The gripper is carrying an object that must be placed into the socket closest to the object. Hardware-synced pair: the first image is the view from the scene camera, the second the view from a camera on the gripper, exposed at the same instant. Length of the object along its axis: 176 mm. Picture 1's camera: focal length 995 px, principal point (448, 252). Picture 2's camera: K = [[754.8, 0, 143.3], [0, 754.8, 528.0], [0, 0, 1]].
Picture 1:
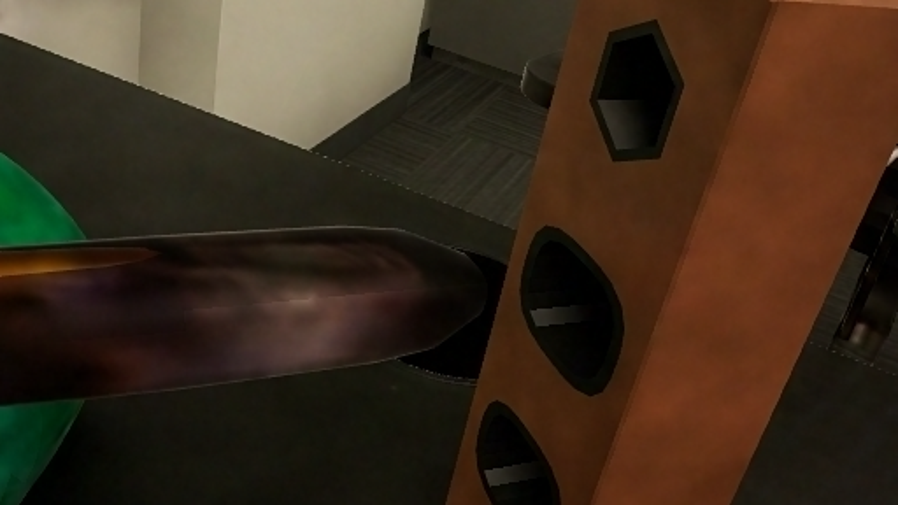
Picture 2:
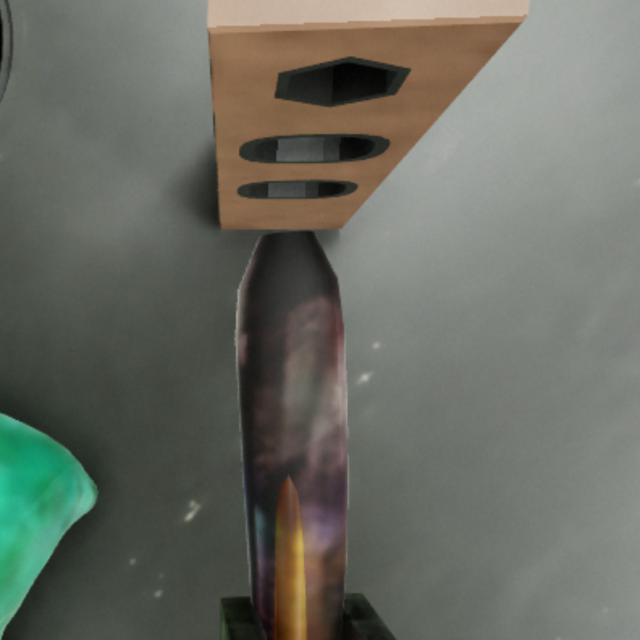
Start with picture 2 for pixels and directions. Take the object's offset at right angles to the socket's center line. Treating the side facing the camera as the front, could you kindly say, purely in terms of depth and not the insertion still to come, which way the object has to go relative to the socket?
Toward the back

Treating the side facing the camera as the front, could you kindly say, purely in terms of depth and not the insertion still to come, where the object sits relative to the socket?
In front of it

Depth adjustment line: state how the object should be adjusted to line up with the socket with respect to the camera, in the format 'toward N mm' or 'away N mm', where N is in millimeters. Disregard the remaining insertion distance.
away 4 mm

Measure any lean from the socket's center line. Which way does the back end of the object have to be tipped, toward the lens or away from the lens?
Away from the lens

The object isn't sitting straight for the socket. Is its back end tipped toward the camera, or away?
Toward

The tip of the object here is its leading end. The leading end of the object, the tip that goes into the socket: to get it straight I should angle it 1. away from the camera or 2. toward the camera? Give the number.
2

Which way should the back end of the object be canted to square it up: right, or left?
It should be canted left.

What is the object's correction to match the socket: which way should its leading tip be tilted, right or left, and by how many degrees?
Right, 3 degrees

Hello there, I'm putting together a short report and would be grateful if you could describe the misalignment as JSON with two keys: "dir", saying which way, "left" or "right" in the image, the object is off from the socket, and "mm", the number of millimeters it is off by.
{"dir": "left", "mm": 4}

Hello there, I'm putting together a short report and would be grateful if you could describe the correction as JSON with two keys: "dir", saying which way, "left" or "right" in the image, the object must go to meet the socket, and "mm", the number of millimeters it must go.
{"dir": "right", "mm": 4}

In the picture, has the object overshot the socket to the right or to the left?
It has overshot to the left.
